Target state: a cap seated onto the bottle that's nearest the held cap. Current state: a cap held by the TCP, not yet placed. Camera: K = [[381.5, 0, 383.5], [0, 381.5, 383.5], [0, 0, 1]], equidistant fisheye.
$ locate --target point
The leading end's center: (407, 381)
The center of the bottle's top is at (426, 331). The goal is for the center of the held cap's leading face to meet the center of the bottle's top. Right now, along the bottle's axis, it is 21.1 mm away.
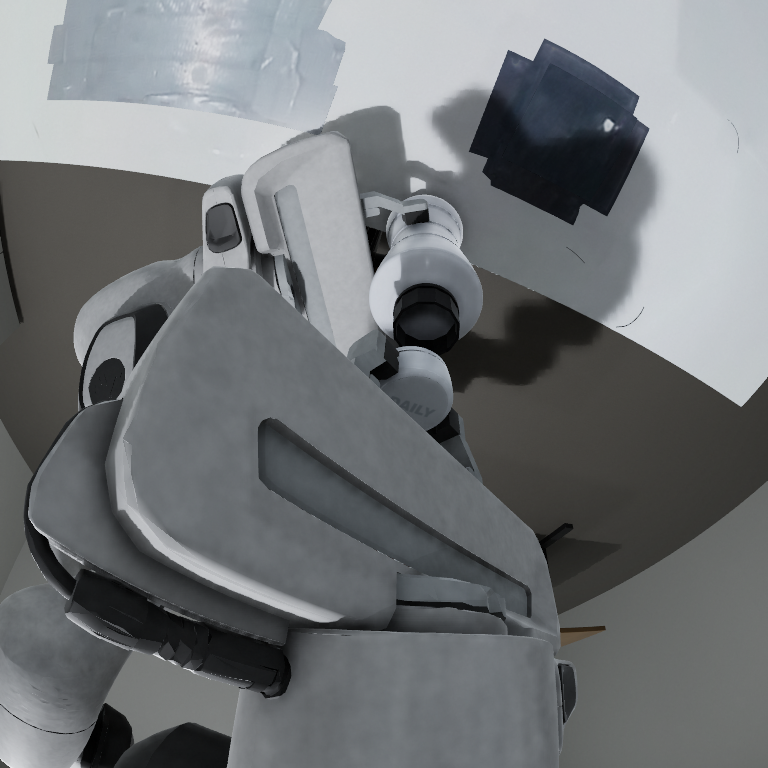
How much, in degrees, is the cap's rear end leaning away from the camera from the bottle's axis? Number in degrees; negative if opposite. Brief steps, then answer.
Leading end at (407, 381)
10 mm back along its center line: (410, 393)
If it were straight, that would be at (407, 394)
The difference has a component of 1.1 px nearer to the camera
At about 1.59 px/mm, that's 1.1 / 1.59 = 0.7 mm
Its rear end leans asin(0.7 / 10) = 4° that way, so its leading end points further from the camera
So: -4

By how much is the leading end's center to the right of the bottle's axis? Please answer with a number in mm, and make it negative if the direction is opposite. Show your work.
Leading end at (407, 381), bottle at (426, 331)
Gap along the axis ≈ 21.1 mm
Pushed straight on, it lands at (409, 355)
Its miss has a component of 16.6 px to the left
Scale that way ≈ 1.93 px/mm
Offset = 16.6 / 1.93 = 8.6 mm
So: -8.6

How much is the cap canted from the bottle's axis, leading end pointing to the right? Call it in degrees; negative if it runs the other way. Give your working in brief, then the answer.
Leading end at (407, 381)
10 mm back along its center line: (410, 393)
If it were straight, that would be at (407, 394)
The difference has a component of 3.1 px to the right
At about 2.14 px/mm, that's 3.1 / 2.14 = 1.4 mm
Its rear end leans asin(1.4 / 10) = 8° that way, so its leading end points to the left
So: -8

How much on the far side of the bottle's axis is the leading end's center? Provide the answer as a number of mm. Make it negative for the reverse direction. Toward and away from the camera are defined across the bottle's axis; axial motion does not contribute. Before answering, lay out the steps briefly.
Leading end at (407, 381), bottle at (426, 331)
Gap along the axis ≈ 21.1 mm
Pushed straight on, it lands at (409, 355)
Its miss has a component of 24.5 px further from the camera
Scale that way ≈ 1.59 px/mm
Offset = 24.5 / 1.59 = 15.4 mm
So: +15.4
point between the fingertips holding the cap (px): (410, 381)
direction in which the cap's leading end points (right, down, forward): [-0.06, -0.59, 0.80]
